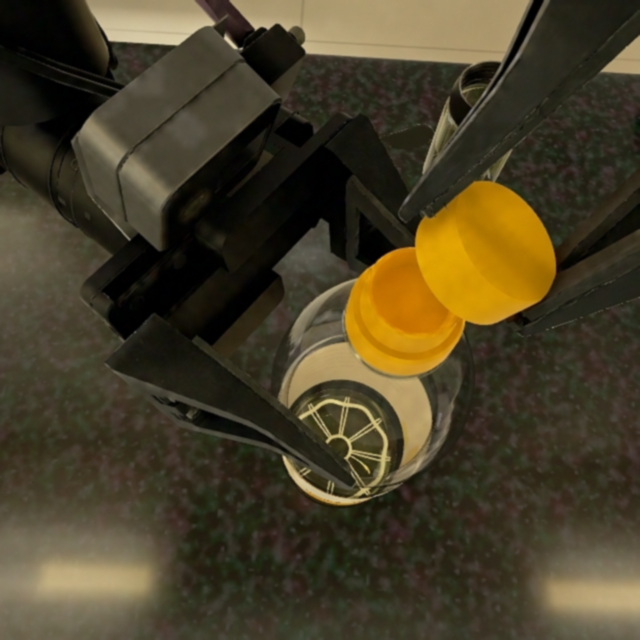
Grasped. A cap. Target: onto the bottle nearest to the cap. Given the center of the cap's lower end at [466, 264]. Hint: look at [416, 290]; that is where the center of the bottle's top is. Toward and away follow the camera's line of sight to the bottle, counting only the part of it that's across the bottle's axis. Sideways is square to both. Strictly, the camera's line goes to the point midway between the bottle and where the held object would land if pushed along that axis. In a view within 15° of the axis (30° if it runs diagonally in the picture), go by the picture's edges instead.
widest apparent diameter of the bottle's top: 103 px
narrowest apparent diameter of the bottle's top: 90 px
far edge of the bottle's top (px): [438, 252]
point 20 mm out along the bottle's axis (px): [435, 251]
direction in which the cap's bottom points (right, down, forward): [-0.46, 0.35, 0.82]
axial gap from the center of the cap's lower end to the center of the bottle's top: 12.3 mm
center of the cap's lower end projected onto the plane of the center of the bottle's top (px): [452, 287]

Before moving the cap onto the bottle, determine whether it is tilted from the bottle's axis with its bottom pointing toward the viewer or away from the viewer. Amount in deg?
15 deg toward

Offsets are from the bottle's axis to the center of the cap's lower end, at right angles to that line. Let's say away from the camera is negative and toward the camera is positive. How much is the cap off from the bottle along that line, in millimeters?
-5.3 mm

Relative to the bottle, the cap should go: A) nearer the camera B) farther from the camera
A

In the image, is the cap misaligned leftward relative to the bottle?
No

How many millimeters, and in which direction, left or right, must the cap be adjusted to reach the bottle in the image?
7.3 mm, left

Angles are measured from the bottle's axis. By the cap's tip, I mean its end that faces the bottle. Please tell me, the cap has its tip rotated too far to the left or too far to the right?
Too far to the left.

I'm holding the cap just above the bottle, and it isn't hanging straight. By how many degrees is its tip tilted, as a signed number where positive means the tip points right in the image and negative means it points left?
-21°
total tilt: 26 deg
